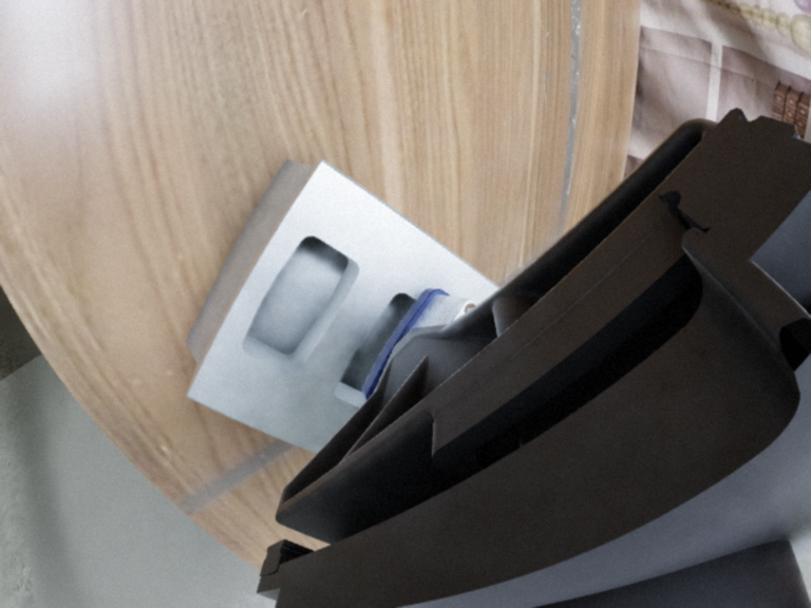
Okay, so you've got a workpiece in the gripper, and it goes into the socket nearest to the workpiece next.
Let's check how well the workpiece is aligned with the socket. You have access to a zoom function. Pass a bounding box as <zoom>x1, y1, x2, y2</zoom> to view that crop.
<zoom>260, 210, 500, 450</zoom>
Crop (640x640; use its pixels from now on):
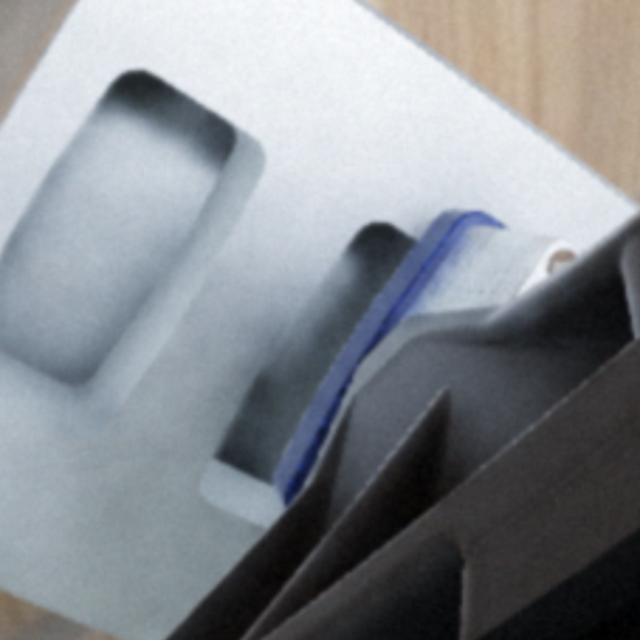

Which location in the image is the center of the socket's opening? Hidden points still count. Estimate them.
(344, 391)

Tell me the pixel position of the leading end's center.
(416, 383)

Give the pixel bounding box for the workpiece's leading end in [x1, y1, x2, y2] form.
[255, 195, 567, 559]

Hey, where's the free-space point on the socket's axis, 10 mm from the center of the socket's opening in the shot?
(364, 417)

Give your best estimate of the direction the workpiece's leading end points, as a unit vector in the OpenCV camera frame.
[-0.28, -0.08, 0.96]

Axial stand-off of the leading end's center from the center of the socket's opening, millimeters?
7.1 mm

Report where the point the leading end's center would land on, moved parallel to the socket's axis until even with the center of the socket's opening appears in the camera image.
(400, 366)

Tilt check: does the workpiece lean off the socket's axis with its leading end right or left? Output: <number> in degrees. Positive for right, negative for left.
3

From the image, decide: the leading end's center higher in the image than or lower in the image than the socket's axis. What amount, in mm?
higher, 3.0 mm

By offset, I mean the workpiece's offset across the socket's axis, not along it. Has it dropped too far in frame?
No

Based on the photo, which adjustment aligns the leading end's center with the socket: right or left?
left

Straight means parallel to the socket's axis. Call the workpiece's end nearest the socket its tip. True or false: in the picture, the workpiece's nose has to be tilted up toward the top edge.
True

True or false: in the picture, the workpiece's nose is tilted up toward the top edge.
False

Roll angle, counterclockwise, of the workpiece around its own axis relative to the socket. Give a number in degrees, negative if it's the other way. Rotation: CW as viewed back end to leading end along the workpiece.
-2
